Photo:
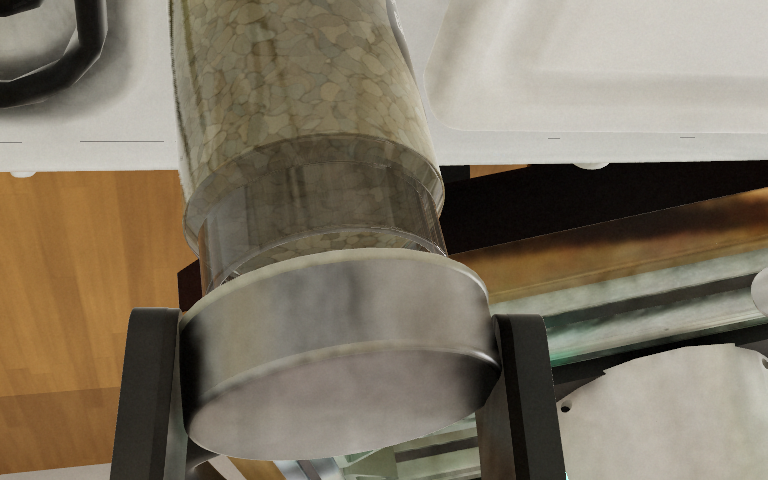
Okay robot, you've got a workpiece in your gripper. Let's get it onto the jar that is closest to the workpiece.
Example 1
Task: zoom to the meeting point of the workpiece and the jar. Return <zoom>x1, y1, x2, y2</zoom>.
<zoom>60, 10, 530, 480</zoom>
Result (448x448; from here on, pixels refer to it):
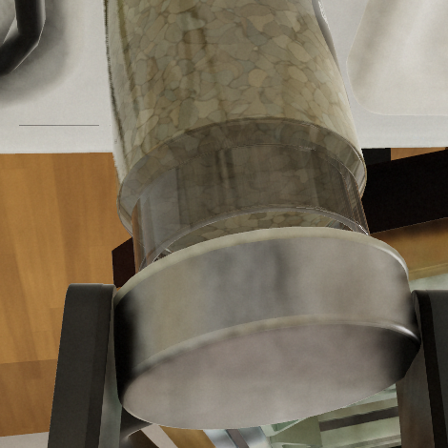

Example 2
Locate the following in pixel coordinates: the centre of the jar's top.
(257, 272)

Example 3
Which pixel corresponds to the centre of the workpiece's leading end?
(260, 298)

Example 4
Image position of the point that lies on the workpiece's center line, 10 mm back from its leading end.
(270, 359)

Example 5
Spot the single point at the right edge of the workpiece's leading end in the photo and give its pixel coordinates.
(406, 273)

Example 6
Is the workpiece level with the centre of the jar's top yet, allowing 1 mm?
no

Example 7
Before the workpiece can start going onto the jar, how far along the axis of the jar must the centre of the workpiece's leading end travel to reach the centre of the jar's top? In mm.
7 mm

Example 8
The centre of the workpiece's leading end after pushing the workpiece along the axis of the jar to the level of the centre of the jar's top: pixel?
(254, 257)

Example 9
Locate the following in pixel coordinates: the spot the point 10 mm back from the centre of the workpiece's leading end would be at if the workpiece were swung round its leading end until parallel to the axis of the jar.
(271, 358)

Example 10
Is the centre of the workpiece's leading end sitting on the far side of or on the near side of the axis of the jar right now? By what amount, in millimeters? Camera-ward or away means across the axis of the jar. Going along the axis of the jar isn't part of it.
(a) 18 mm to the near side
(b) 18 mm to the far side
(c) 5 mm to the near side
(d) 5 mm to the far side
c

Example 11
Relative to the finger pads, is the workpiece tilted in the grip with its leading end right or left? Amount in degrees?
left, 8°

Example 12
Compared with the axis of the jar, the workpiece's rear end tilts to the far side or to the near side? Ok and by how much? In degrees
far side, 3°

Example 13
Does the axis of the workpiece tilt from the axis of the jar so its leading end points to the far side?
no

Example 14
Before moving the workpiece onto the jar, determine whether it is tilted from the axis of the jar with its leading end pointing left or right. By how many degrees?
0°

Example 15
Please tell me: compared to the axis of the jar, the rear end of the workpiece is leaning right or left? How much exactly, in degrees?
0°
